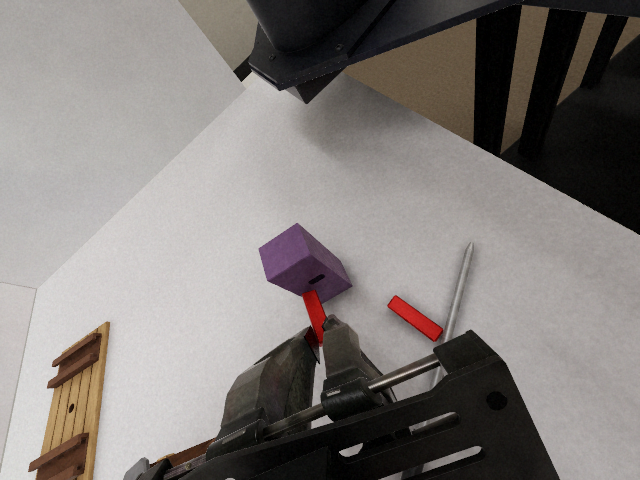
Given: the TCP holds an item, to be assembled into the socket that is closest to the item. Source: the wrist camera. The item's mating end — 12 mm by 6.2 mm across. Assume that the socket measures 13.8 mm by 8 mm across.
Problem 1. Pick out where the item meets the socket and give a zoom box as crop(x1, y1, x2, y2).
crop(250, 270, 350, 370)
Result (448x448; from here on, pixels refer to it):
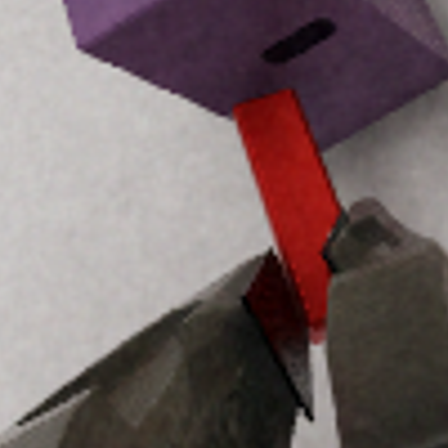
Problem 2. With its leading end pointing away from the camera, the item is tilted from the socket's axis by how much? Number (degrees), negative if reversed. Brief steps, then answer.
If it were straight, the item would be seen about 65° from end-on
It's seen about 65° from end-on
Its rear end leans 65 - 65 = 0°
Final answer: 0
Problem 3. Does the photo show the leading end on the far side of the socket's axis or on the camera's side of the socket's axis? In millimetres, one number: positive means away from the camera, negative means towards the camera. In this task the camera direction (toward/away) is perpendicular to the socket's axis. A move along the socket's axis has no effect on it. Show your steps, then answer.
Leading end at [262, 97], socket at [299, 42]
Gap along the axis ≈ 3.1 mm
Pushed straight in, it lands at [256, 82]
Its miss has a component of 21.5 px away from the camera
Scale that way ≈ 2.58 px/mm
Offset = 21.5 / 2.58 = 8.3 mm
Final answer: 8.3
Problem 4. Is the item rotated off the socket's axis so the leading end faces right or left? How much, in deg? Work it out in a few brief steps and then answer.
Leading end at [262, 97]
30 mm back along its center line: [318, 256]
If it were straight, that would be at [320, 255]
The difference has a component of 2.2 px left
At about 6.18 px/mm, that's 2.2 / 6.18 = 0.4 mm
Its rear end leans asin(0.4 / 30) = 1° that way, so its leading end points right
Final answer: 1 deg right
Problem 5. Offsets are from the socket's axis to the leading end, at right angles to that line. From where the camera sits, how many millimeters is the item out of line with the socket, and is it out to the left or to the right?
9.5 mm, to the left
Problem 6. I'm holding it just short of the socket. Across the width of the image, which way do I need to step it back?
To the right.
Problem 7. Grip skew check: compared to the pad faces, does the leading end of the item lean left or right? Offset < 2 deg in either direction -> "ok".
ok
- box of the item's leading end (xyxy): [229, 84, 294, 110]
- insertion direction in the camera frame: [-0.34, -0.75, 0.57]
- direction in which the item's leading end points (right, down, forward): [-0.33, -0.76, 0.56]
